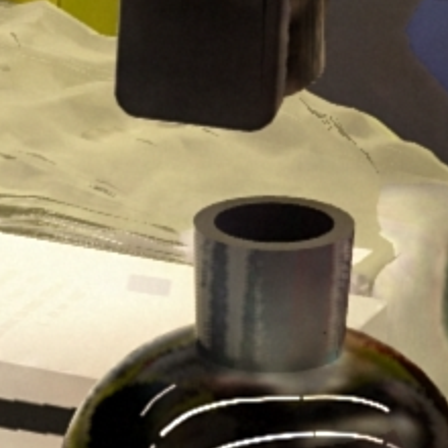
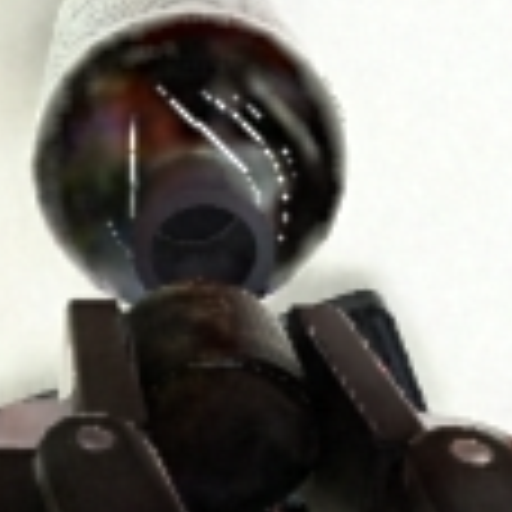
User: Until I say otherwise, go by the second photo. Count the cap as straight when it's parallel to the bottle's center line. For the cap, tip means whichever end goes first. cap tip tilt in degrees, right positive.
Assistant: -5
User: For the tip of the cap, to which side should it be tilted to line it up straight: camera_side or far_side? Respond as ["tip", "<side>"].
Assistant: ["tip", "far_side"]
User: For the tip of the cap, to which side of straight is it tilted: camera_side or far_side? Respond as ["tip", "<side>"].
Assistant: ["tip", "camera_side"]
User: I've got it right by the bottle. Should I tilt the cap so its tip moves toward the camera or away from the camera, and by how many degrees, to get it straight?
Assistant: Tip away from the camera, 3°
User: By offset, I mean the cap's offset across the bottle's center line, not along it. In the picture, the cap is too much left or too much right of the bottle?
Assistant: Too much left
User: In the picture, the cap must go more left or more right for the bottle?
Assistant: More right
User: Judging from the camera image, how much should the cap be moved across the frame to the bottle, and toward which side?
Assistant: 3.9 mm toward the right
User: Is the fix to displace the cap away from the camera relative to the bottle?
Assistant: No
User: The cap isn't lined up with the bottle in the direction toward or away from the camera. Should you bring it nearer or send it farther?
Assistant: Nearer
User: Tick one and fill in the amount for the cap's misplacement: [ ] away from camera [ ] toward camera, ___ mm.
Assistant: Away from camera, 7.0 mm
